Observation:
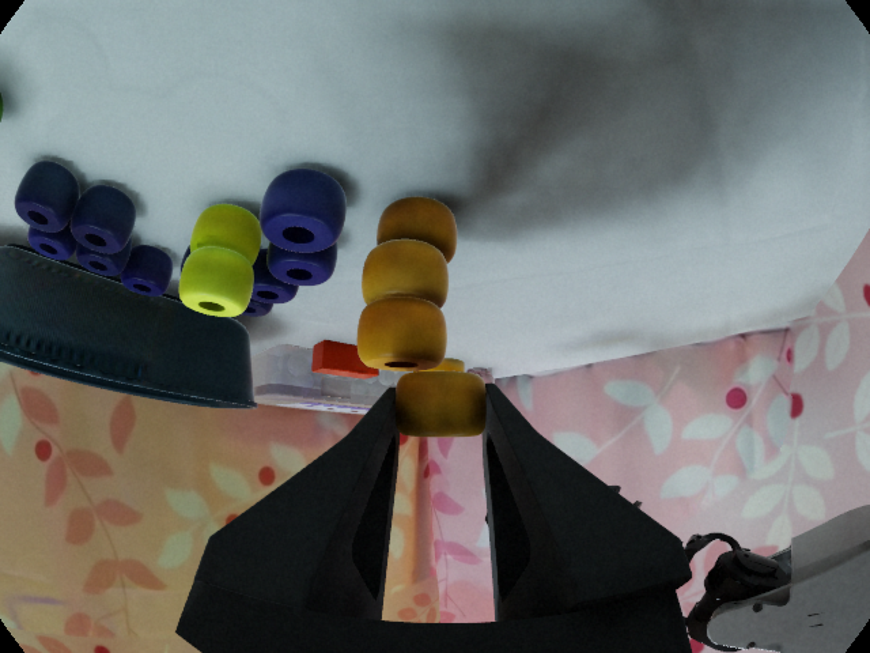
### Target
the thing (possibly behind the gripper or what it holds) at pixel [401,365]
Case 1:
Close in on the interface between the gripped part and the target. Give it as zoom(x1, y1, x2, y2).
zoom(300, 250, 560, 510)
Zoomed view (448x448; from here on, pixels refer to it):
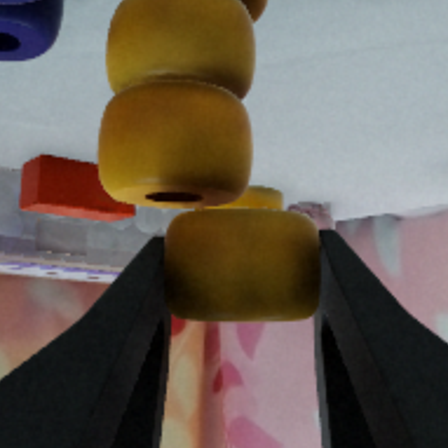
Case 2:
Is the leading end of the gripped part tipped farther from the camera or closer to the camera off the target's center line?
Closer
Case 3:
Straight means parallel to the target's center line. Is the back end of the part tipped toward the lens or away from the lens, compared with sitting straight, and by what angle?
Away from the lens, 3°
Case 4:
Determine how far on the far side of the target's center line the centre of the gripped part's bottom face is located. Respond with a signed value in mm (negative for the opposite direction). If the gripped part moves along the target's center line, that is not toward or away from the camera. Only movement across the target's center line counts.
-0.8
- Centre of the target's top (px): (174, 198)
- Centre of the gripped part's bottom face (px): (243, 215)
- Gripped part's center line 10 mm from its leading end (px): (242, 271)
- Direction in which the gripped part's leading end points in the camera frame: [0.01, -0.97, 0.25]
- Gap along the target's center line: 3.2 mm
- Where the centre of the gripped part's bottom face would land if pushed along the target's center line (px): (243, 198)
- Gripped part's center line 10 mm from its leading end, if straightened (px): (243, 271)
